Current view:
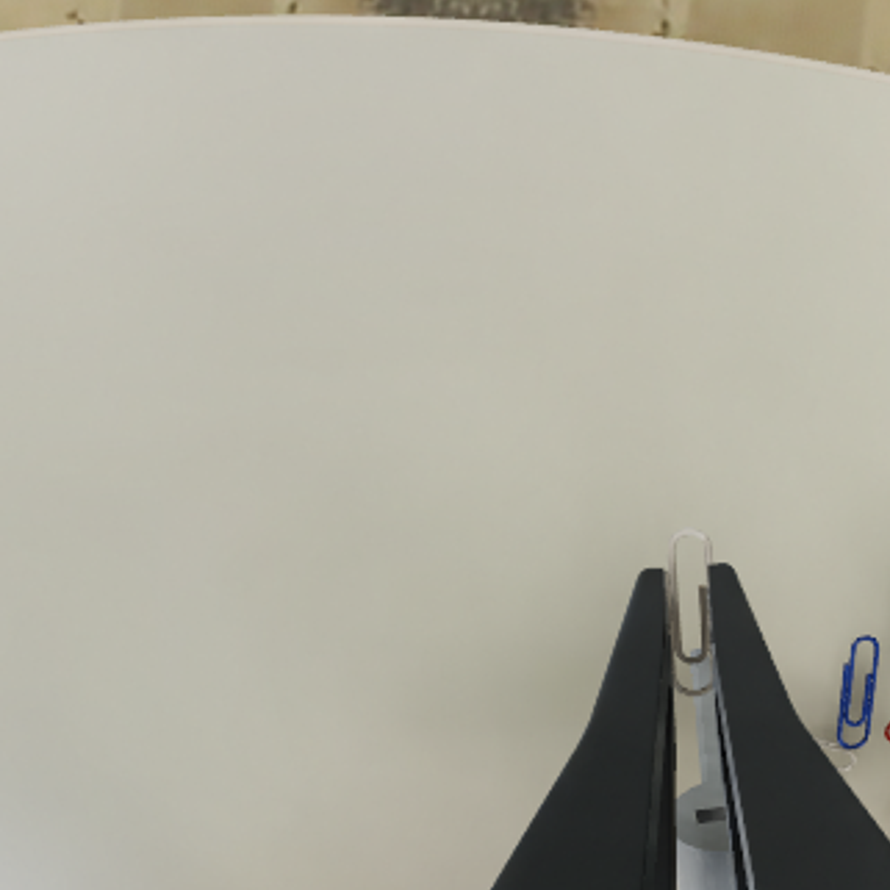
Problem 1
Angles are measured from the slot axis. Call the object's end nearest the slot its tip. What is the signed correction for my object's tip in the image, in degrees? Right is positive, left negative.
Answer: 3°
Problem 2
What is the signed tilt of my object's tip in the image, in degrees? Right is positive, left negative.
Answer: -3°
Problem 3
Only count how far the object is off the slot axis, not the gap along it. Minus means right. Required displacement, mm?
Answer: -2.1 mm
